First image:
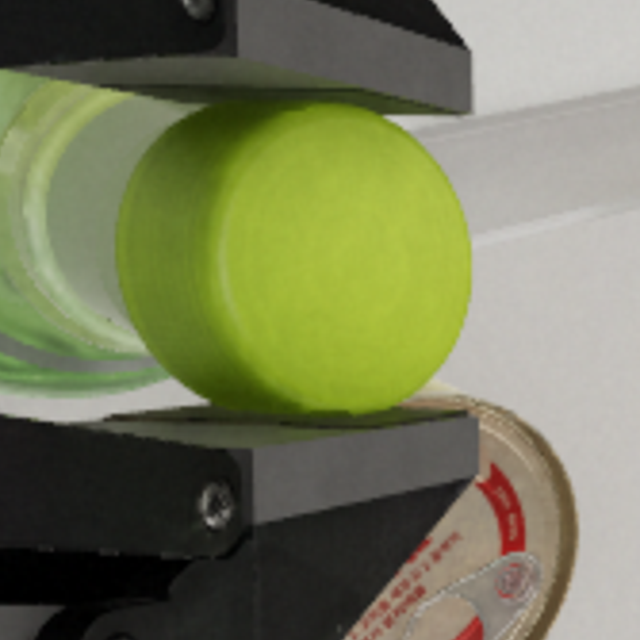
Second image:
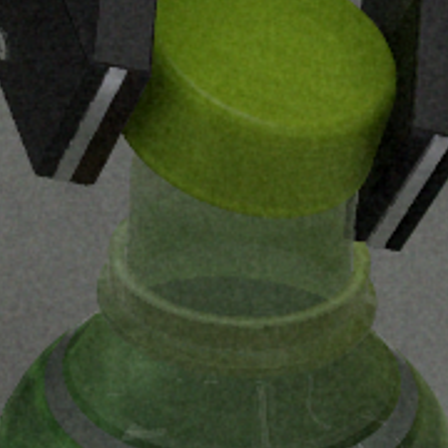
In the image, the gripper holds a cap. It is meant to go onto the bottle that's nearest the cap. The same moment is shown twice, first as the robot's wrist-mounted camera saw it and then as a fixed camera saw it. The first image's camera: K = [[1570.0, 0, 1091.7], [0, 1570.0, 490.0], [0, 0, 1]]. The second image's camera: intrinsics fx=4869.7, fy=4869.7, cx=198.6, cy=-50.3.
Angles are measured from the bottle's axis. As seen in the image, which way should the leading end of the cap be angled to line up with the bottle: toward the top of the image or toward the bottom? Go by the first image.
top
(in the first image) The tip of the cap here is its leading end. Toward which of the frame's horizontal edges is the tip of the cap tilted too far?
Toward the bottom edge
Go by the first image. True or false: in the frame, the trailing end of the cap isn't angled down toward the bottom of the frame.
True
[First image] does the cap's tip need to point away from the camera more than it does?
yes
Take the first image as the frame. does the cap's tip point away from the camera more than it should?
no
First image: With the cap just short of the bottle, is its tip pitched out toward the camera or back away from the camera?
Out toward the camera
